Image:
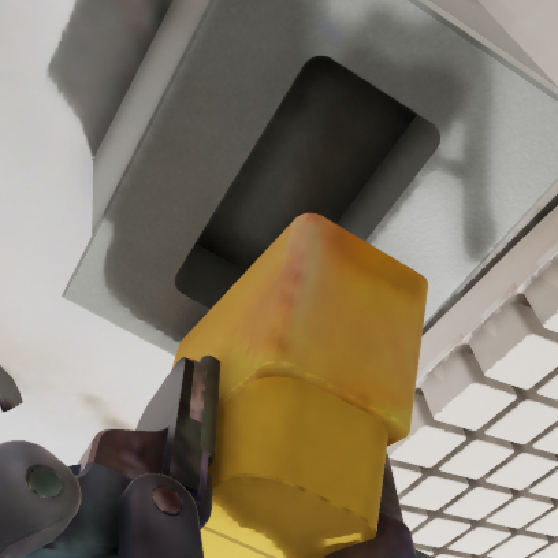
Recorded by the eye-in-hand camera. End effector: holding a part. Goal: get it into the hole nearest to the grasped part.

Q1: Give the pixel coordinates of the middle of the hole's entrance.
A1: [296, 217]

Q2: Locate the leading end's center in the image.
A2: [288, 318]

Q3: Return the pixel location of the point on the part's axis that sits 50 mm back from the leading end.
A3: [243, 510]

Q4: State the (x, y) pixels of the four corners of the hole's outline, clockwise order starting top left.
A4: [314, 47], [448, 133], [282, 348], [168, 286]

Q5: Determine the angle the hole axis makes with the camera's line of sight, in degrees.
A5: 23°

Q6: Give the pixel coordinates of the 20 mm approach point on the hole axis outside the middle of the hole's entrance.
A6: [295, 254]

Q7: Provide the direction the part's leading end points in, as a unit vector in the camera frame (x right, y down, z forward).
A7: [0.25, -0.79, 0.55]

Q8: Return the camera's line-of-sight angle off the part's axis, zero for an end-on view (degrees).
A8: 51°

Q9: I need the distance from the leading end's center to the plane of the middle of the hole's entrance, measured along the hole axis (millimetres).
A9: 12.7 mm

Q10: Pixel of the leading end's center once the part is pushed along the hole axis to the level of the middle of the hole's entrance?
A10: [289, 293]

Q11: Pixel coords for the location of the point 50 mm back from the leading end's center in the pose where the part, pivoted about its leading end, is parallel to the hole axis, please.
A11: [282, 461]

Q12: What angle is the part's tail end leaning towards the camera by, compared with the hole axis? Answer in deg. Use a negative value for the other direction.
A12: -20

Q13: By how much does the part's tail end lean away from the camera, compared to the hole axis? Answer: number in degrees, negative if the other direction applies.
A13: 20

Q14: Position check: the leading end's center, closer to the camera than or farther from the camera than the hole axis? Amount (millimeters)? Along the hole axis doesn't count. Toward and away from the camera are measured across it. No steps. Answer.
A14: farther, 20.5 mm

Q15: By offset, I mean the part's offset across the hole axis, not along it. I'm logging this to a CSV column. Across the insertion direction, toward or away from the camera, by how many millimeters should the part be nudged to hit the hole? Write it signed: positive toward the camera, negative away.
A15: 20.5

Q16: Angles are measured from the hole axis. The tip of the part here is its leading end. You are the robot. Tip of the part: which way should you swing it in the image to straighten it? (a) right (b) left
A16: b

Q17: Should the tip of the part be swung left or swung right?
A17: It should be swung left.

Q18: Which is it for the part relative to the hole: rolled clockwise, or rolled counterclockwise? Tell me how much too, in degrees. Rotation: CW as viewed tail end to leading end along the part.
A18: clockwise, 2°

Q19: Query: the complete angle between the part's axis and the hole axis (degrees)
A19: 22°
